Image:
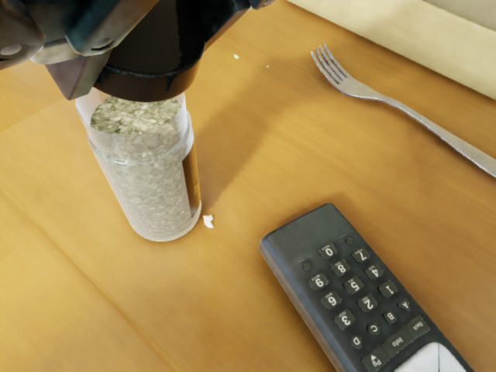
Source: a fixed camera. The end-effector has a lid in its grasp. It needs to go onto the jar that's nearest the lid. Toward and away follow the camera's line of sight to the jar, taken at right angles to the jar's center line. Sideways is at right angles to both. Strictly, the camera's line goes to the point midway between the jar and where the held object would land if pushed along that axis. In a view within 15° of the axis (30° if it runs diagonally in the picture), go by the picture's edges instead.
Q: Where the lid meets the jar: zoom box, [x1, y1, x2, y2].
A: [20, 0, 240, 220]
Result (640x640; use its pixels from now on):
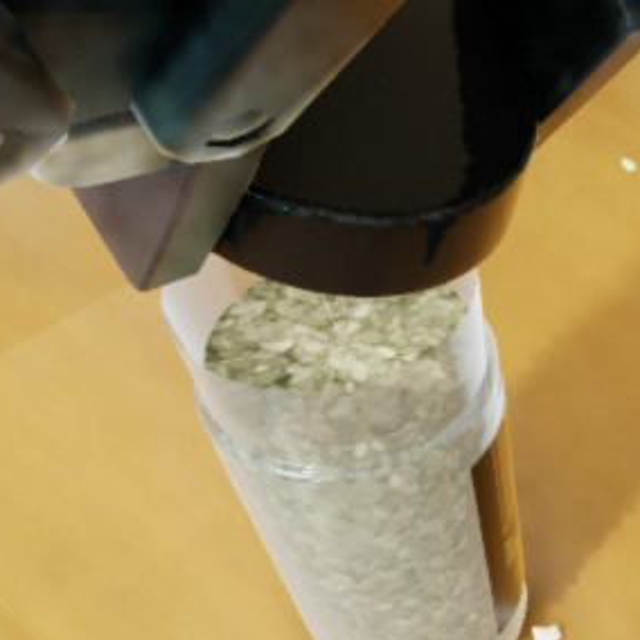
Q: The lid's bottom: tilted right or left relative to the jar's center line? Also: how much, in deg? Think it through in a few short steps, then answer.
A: Bottom at [335, 148]
10 mm back along its center line: [341, 80]
If it were straight, that would be at [315, 69]
The difference has a component of 21.8 px right
At about 9.1 px/mm, that's 21.8 / 9.1 = 2.4 mm
Its rear end leans asin(2.4 / 10) = 14° that way, so its bottom points left
Answer: left, 14 degrees
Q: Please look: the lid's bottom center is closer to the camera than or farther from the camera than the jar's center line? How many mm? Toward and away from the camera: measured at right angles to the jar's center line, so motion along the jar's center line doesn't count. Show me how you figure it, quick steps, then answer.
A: Bottom at [335, 148], jar at [343, 343]
Gap along the axis ≈ 25.6 mm
Pushed straight on, it lands at [374, 307]
Its miss has a component of 29.6 px farther from the camera
Scale that way ≈ 4.96 px/mm
Offset = 29.6 / 4.96 = 6.0 mm
Answer: farther, 6.0 mm
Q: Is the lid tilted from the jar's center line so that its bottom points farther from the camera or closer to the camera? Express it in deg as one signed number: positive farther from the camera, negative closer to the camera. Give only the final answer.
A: 12
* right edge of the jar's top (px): [474, 317]
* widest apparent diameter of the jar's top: 274 px
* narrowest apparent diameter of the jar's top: 187 px
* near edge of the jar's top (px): [368, 442]
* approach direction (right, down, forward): [-0.06, 0.55, 0.83]
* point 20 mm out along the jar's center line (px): [307, 224]
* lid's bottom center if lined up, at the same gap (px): [295, 185]
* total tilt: 19 degrees
